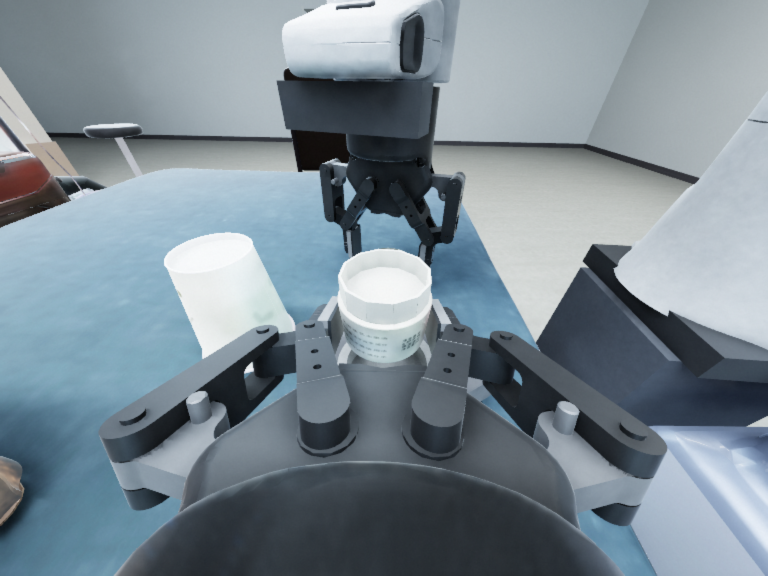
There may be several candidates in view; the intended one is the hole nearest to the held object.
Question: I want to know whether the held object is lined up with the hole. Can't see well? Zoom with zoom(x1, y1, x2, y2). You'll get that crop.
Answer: zoom(270, 250, 460, 440)
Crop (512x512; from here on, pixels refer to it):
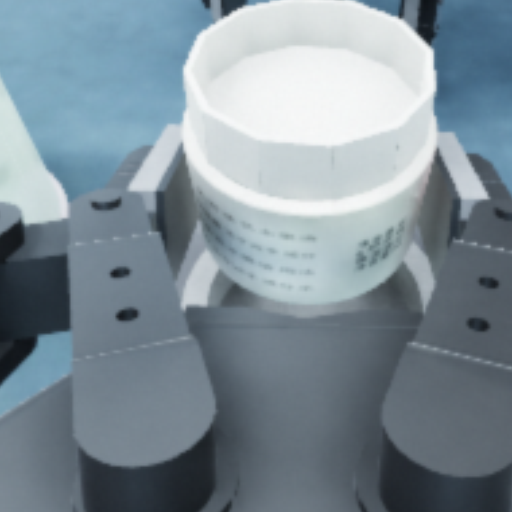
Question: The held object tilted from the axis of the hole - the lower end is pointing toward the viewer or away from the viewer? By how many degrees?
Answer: Away, 0.6°
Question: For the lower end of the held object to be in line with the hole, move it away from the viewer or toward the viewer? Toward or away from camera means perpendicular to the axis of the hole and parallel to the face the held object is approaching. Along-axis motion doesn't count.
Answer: Toward
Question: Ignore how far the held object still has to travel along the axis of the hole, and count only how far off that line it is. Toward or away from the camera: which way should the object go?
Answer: Toward the camera
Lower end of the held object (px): (308,216)
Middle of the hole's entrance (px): (314,301)
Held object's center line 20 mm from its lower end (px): (309,153)
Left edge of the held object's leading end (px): (203,213)
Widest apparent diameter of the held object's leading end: 212 px
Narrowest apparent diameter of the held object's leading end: 161 px
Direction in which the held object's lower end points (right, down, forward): [-0.01, 0.78, 0.63]
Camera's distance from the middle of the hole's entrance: 17.8 cm
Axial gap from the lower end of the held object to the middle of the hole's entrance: 26.1 mm
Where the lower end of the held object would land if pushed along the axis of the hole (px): (306,286)
